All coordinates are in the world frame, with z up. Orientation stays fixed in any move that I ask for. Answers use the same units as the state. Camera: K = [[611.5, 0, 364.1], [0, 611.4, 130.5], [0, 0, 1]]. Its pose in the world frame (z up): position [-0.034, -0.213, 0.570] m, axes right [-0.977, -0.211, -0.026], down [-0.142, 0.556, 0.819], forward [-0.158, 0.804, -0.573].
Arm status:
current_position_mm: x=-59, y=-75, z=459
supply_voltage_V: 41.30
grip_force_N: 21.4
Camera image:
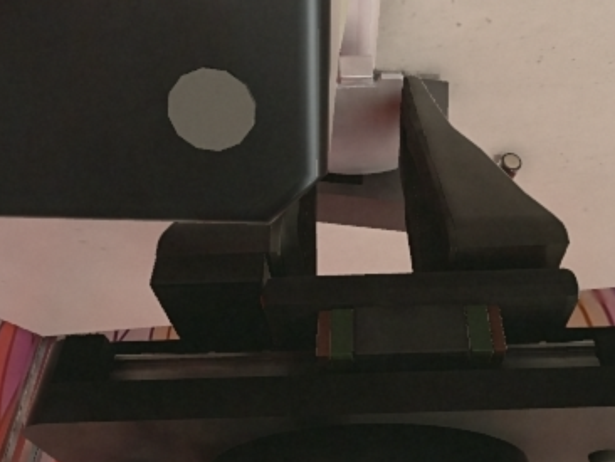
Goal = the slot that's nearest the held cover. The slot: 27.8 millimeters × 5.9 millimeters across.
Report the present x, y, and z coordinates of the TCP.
x=-59, y=-75, z=459
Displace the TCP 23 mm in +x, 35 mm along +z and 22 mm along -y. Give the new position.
x=-36, y=-97, z=494
